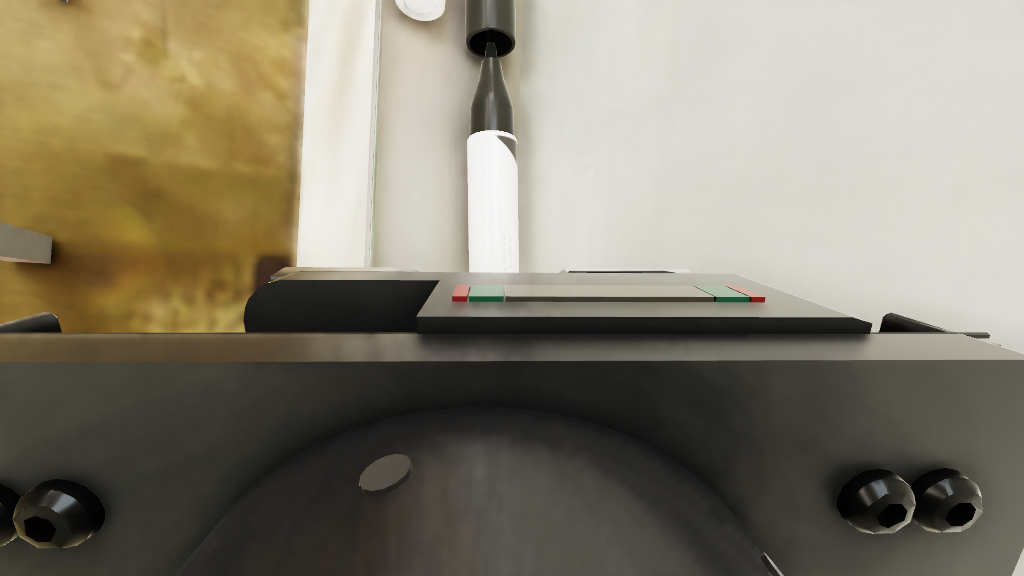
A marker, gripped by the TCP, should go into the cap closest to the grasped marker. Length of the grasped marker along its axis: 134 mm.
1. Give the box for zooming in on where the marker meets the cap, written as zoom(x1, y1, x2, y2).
zoom(420, 0, 570, 150)
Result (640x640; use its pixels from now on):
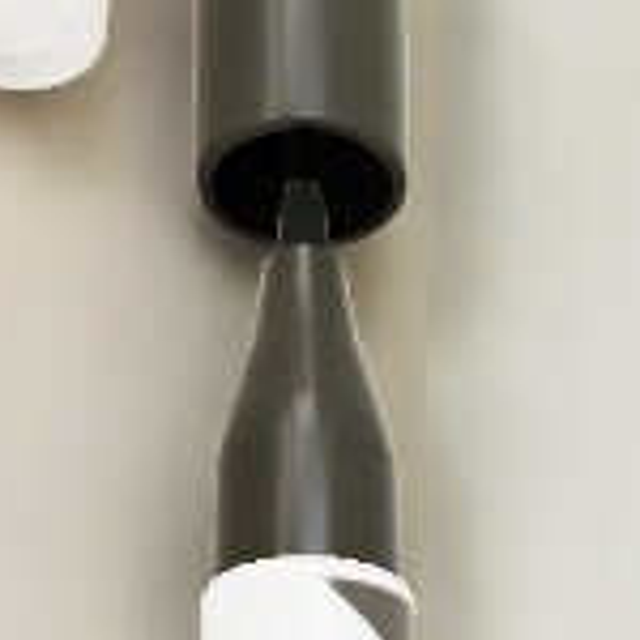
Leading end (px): (302, 177)
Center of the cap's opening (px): (302, 189)
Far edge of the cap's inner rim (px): (303, 242)
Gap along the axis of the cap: 0.8 mm
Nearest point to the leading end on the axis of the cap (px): (302, 198)
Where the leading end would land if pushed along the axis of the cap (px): (302, 167)
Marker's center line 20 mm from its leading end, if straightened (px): (305, 423)
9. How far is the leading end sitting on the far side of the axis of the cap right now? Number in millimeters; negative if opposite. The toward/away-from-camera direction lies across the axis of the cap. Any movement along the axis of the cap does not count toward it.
-2.8
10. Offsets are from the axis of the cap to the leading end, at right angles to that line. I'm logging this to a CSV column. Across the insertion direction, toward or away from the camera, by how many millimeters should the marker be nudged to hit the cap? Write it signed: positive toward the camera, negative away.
-2.8
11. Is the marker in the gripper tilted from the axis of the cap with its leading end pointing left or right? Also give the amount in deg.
0 degrees
